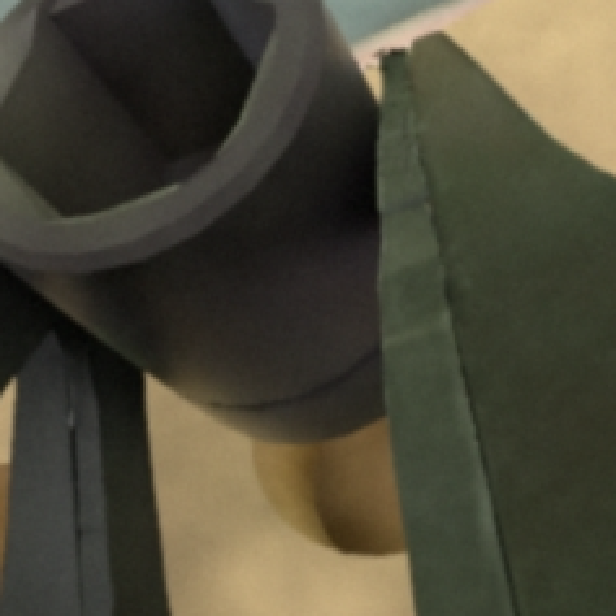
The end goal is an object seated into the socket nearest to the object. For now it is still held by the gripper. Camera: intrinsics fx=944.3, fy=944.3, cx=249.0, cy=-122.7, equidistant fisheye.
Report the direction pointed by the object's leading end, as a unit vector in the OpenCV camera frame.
[0.39, 0.72, 0.58]
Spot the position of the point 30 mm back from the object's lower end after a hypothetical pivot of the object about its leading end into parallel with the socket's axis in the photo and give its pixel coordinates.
(172, 124)
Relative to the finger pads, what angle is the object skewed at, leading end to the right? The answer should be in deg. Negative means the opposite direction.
0
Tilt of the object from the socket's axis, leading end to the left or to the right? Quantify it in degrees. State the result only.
0°
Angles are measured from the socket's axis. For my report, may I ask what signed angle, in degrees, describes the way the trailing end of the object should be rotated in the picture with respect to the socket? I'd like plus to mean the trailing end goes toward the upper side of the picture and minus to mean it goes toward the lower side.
+2°
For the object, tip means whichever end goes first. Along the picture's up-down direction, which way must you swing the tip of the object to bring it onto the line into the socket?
Downward
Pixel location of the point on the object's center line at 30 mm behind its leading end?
(169, 138)
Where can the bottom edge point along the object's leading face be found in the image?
(321, 446)
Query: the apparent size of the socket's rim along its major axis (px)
286 px
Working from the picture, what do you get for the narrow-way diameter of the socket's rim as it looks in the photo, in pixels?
248 px
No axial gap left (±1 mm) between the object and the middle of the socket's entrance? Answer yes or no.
No
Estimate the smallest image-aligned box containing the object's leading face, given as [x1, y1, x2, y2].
[176, 176, 462, 448]
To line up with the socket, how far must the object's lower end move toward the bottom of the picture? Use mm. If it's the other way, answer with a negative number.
1.8
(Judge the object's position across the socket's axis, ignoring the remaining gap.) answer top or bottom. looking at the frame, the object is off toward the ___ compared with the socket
top
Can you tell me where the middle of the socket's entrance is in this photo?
(384, 421)
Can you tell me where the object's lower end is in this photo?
(313, 305)
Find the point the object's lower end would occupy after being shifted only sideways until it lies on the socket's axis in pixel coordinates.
(298, 324)
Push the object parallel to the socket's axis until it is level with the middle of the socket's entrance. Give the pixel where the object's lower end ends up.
(396, 405)
